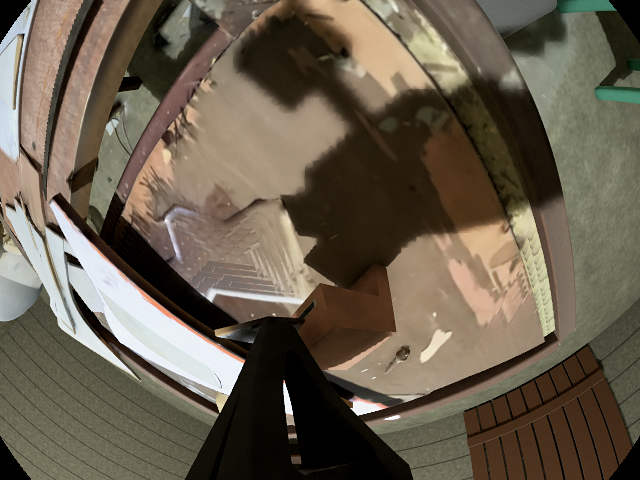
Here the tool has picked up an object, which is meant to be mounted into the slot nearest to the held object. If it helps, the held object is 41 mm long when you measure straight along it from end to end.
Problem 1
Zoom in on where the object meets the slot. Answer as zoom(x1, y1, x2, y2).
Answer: zoom(170, 250, 340, 420)
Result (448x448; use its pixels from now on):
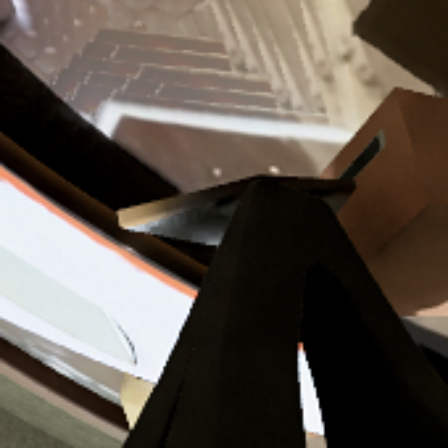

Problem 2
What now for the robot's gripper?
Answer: Swing the object's rear end 10° up in the image and 5° farther from the camera, pivoting on its leading end. Move the object 5.4 mm up in the image and 4.1 mm farther from the camera. Then guide it straight in.

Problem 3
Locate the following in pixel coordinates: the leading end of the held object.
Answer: (341, 209)

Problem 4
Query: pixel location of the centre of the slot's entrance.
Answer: (343, 181)

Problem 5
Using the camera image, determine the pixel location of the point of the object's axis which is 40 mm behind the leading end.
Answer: (125, 221)

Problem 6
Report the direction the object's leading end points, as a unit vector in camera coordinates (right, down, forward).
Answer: [0.77, 0.13, 0.63]

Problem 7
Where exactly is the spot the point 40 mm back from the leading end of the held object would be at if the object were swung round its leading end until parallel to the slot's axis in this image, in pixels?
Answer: (123, 173)

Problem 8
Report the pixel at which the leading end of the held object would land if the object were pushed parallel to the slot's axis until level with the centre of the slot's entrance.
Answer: (351, 211)
